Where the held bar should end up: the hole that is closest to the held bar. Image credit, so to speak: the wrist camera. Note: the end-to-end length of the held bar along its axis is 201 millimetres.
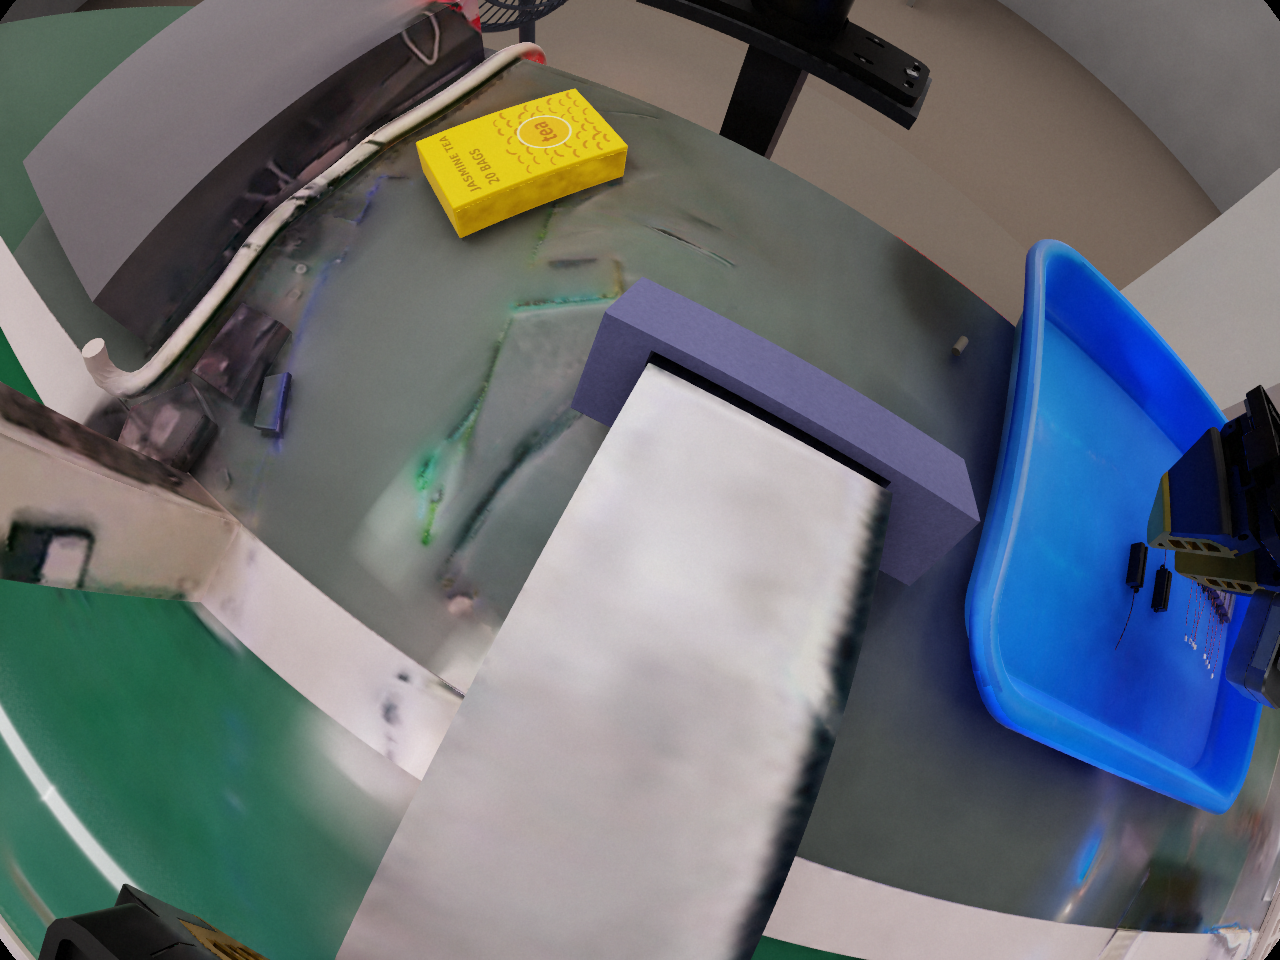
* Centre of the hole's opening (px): x=772, y=424
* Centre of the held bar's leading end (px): x=773, y=433
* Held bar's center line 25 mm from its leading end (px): x=748, y=507
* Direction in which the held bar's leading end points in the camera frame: [0.39, -0.78, 0.49]
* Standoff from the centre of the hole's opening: 4.1 mm
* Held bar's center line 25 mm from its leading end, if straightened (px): x=762, y=488
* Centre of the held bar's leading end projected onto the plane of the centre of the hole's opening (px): x=775, y=425
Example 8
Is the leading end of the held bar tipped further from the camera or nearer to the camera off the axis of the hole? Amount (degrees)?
18 deg nearer
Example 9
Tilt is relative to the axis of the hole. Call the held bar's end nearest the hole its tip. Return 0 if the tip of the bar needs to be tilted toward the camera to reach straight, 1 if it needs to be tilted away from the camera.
1
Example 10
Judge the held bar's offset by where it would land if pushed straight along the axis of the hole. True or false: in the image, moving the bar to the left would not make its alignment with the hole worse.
True
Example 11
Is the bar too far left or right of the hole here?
right
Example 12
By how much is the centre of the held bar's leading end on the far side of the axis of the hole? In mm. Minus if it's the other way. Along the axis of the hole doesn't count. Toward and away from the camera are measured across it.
0.3
